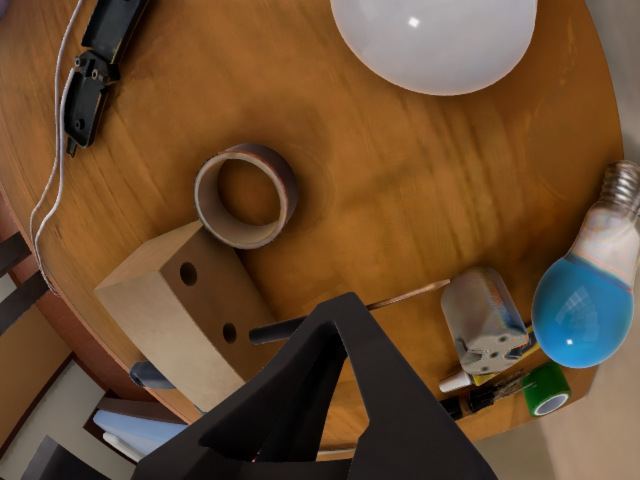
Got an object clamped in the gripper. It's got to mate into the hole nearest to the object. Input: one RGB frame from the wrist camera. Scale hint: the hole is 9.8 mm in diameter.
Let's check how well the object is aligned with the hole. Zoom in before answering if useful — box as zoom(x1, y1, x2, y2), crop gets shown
zoom(160, 300, 290, 430)
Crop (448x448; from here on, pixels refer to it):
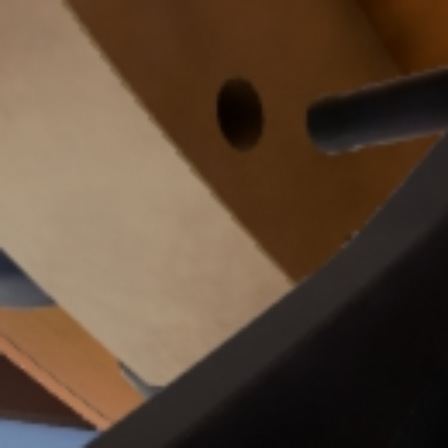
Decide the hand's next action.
Swing the object's rear end 4° down in the image and 12° away from the camera, pivoting on its leading end. Move the object 2.6 mm up in the image and 1.9 mm away from the camera. Then slide it straight in.
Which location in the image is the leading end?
(324, 125)
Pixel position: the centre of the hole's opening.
(240, 114)
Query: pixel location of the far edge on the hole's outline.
(263, 112)
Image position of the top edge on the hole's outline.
(236, 76)
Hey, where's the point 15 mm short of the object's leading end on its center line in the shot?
(416, 105)
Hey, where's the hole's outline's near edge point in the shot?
(216, 116)
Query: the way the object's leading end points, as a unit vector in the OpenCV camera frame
[-0.82, 0.35, 0.44]
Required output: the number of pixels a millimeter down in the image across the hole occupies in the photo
7.6
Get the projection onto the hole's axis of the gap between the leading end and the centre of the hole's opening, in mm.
14.1 mm
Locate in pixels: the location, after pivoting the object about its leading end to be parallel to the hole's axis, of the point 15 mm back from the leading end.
(432, 113)
